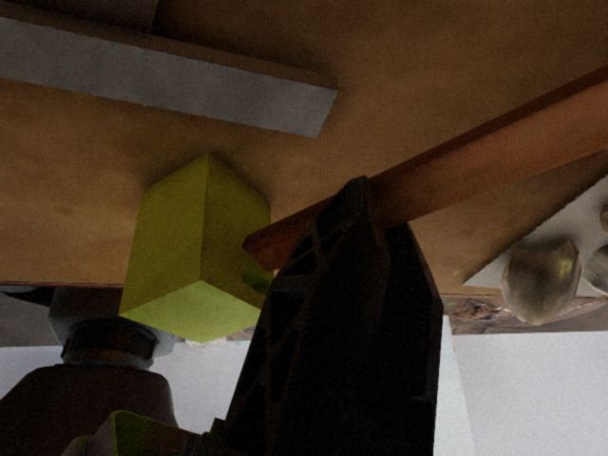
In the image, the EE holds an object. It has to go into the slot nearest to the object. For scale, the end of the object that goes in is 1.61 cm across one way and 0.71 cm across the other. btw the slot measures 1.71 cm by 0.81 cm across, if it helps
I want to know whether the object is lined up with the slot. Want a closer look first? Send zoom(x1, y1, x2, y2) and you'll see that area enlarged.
zoom(170, 190, 320, 340)
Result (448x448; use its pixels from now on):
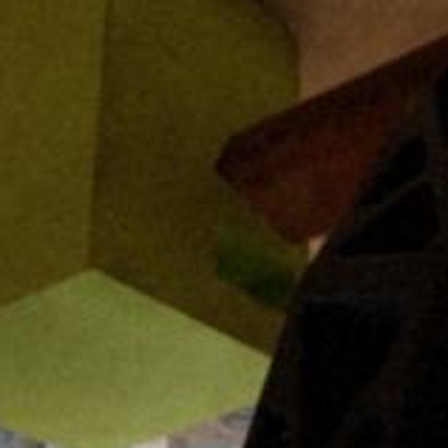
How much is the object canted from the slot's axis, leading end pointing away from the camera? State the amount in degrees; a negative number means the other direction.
14
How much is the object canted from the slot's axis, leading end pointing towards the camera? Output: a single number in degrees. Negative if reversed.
-14
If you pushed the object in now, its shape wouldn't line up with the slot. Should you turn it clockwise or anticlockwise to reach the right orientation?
Turn it anticlockwise.
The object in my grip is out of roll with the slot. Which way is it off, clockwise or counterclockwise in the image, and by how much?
Clockwise, by 22°.
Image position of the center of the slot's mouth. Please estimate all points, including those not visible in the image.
[256, 271]
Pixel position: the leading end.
[263, 190]
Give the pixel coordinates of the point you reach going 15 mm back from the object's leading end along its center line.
[343, 156]
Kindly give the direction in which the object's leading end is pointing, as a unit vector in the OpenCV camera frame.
[-0.73, 0.32, 0.60]
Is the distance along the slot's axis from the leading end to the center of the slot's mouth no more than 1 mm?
no
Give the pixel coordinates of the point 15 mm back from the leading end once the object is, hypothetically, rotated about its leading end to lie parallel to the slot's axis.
[358, 149]
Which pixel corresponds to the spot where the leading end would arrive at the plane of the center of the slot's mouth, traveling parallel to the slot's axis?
[233, 203]
